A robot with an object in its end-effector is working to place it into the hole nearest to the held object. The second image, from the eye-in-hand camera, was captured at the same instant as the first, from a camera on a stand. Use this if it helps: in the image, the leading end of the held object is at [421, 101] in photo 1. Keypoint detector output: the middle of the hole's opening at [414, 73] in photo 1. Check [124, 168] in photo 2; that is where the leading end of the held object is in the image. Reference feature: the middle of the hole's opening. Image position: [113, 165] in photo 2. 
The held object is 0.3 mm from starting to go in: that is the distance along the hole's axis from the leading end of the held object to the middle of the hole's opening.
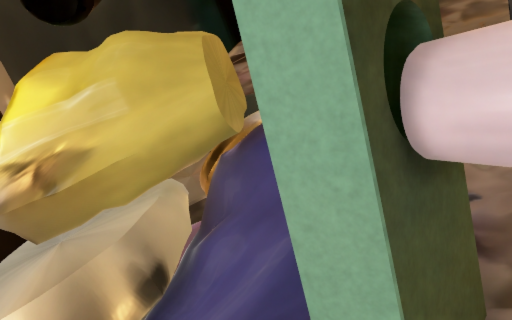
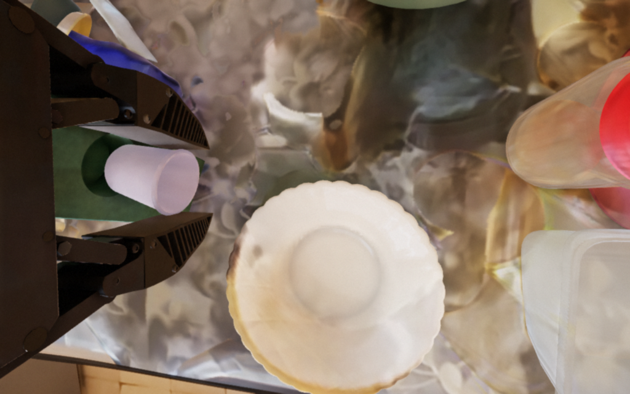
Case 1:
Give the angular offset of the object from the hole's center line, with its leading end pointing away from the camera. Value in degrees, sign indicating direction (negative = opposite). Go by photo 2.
-0.4
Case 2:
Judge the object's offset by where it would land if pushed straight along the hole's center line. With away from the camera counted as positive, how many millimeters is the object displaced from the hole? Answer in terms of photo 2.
8 mm
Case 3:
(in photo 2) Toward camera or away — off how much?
8 mm away from the camera.
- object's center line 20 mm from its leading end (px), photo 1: [499, 95]
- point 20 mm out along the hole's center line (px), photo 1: [493, 63]
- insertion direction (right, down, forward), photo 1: [-0.81, 0.03, 0.59]
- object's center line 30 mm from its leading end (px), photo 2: [168, 180]
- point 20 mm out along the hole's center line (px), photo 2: [143, 173]
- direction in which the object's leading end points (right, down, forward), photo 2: [-0.96, -0.25, 0.14]
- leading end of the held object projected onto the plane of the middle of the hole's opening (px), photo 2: [124, 168]
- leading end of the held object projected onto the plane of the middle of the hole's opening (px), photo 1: [419, 102]
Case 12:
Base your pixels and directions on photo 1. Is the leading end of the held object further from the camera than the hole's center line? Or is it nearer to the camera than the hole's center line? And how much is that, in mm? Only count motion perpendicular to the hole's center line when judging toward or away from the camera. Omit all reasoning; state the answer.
further, 3 mm
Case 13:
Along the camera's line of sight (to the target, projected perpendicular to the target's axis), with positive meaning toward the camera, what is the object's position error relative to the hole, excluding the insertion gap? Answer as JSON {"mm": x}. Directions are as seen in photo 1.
{"mm": -3}
